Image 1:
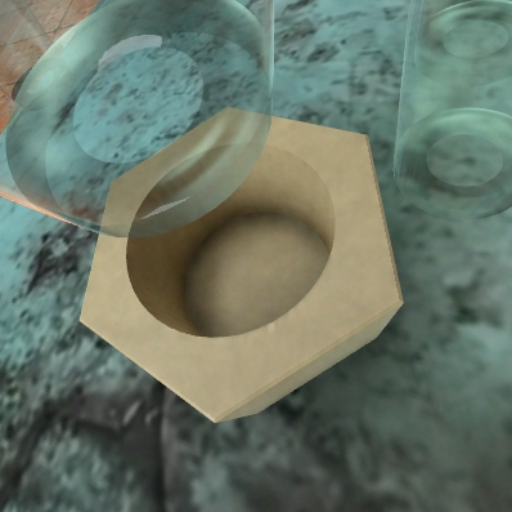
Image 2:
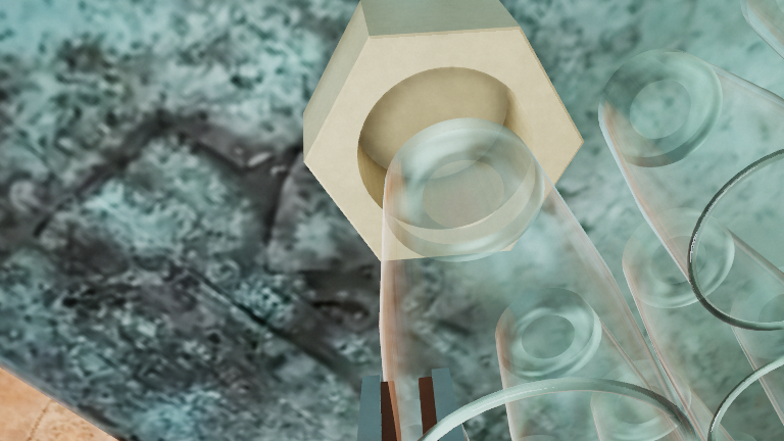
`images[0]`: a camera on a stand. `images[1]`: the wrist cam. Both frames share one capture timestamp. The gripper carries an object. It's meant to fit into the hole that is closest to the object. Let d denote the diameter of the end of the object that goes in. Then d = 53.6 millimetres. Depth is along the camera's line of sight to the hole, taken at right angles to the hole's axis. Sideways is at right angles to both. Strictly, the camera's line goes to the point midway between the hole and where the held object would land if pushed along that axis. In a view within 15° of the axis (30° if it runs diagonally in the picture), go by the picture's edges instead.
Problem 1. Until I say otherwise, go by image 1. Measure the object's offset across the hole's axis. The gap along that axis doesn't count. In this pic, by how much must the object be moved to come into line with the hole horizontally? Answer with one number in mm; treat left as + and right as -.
-0.8 mm
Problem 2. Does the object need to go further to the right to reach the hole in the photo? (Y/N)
Y
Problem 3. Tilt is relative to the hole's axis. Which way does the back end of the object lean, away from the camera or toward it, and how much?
Toward the camera, 7 degrees.
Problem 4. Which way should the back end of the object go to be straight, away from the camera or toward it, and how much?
Away from the camera, 7 degrees.
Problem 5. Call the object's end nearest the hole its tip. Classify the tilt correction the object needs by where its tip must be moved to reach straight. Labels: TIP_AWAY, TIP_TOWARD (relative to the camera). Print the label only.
TIP_TOWARD
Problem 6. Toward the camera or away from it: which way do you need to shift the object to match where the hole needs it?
Toward
